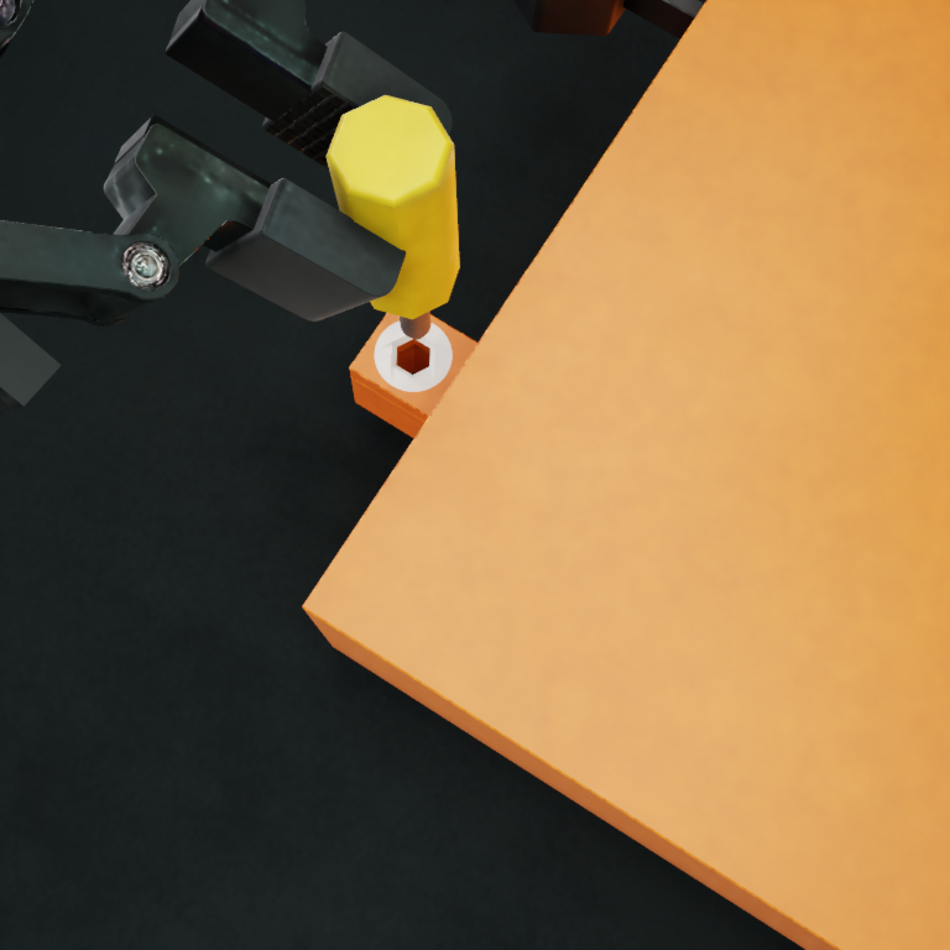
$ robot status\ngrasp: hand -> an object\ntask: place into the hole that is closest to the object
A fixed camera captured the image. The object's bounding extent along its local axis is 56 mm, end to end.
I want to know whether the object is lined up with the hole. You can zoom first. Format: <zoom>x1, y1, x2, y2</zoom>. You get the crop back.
<zoom>250, 200, 560, 510</zoom>
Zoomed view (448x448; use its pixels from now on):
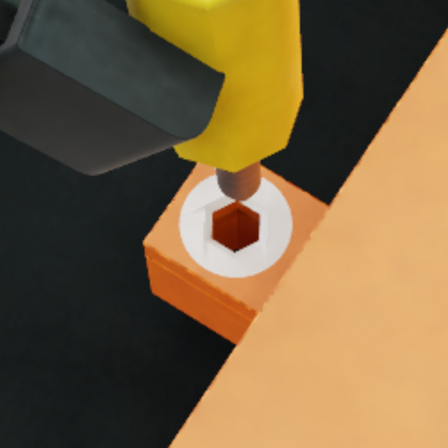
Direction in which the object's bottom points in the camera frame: [0.01, 0.27, 0.96]
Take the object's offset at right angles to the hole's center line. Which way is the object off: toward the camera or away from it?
Toward the camera, 7 mm.
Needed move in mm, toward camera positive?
-7 mm
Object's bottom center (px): (241, 192)
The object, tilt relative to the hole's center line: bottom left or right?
Right
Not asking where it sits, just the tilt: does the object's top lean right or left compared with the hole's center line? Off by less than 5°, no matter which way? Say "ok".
ok
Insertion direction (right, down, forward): [-0.05, 0.25, 0.97]
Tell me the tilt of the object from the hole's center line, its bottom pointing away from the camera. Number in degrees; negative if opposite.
-1
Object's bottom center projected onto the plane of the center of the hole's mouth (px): (241, 271)
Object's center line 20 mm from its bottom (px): (230, 116)
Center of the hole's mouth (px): (235, 223)
